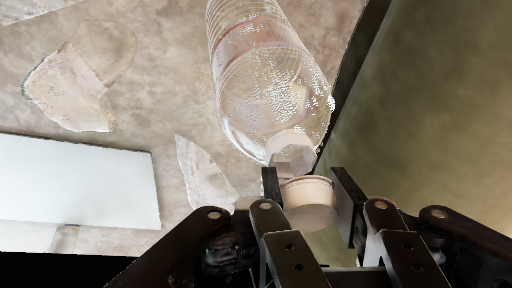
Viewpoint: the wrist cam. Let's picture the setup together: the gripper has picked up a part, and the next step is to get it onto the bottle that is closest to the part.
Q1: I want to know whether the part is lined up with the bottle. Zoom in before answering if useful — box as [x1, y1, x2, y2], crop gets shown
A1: [240, 110, 360, 230]
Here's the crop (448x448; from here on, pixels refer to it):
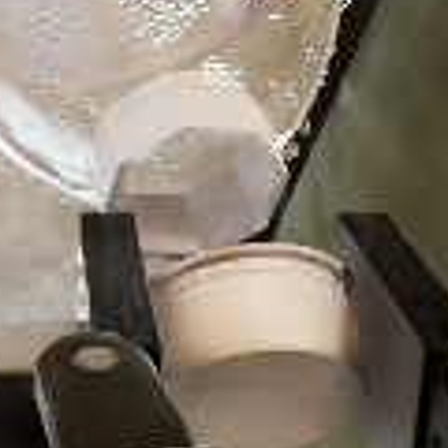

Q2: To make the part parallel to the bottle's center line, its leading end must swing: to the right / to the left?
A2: Left

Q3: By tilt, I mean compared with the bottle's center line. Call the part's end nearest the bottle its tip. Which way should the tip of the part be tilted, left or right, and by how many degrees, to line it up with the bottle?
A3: Left, 5.5 degrees

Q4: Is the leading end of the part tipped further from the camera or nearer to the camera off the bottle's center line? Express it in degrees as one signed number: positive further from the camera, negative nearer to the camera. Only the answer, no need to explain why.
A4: -6.0

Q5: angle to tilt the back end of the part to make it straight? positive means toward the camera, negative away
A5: +6.0°

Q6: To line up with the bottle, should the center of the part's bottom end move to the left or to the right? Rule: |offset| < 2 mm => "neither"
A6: neither

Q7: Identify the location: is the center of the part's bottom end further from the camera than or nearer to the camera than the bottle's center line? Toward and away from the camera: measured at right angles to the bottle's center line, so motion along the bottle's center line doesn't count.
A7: Further

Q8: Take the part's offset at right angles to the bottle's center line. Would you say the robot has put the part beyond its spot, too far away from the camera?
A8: Yes
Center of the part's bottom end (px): (237, 311)
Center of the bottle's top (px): (194, 197)
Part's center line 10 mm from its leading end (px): (252, 380)
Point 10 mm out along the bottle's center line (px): (213, 253)
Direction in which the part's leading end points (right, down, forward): [-0.09, -0.74, 0.66]
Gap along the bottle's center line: 11 mm
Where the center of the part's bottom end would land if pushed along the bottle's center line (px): (215, 248)
